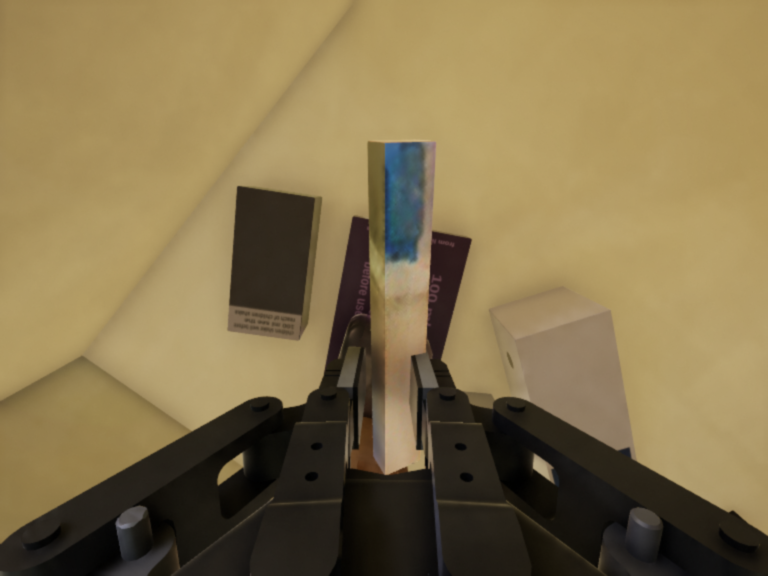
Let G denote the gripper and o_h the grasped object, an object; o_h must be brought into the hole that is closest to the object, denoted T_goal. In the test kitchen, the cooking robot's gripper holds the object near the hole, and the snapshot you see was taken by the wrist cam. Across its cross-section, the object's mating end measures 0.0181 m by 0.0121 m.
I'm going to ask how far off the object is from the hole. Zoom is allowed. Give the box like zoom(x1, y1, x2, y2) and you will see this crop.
zoom(300, 340, 480, 520)
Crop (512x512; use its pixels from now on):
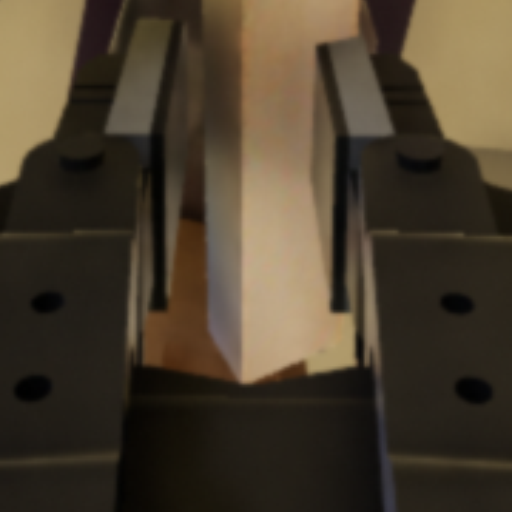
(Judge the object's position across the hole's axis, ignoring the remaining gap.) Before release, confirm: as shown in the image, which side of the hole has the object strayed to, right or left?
Right
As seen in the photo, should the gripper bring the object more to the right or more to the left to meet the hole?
It should bring it more to the left.
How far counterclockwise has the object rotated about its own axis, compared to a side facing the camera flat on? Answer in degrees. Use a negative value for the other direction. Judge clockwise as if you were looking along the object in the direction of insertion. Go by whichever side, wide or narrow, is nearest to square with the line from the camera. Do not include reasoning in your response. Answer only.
29.8
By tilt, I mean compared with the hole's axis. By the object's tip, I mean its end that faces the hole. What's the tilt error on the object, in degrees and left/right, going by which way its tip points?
12.6° right
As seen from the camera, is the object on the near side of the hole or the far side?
far
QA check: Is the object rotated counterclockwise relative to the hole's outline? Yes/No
Yes
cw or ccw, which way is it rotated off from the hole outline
ccw
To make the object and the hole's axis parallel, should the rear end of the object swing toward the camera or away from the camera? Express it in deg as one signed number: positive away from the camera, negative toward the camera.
12.9
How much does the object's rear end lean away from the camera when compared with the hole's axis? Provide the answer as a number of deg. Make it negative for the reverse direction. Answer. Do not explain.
-12.9
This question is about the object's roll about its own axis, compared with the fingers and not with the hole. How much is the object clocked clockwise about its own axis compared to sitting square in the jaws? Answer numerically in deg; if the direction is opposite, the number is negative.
-27.5
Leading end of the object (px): x=274, y=337
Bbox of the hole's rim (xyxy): [160, 340, 284, 428]
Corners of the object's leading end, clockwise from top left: x=206, y=331, x=304, y=290, x=343, y=343, x=241, y=389
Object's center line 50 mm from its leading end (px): x=279, y=72
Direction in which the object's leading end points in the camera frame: [0.00, 0.92, 0.40]
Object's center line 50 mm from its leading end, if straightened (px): x=367, y=54
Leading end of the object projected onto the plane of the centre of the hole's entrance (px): x=265, y=363
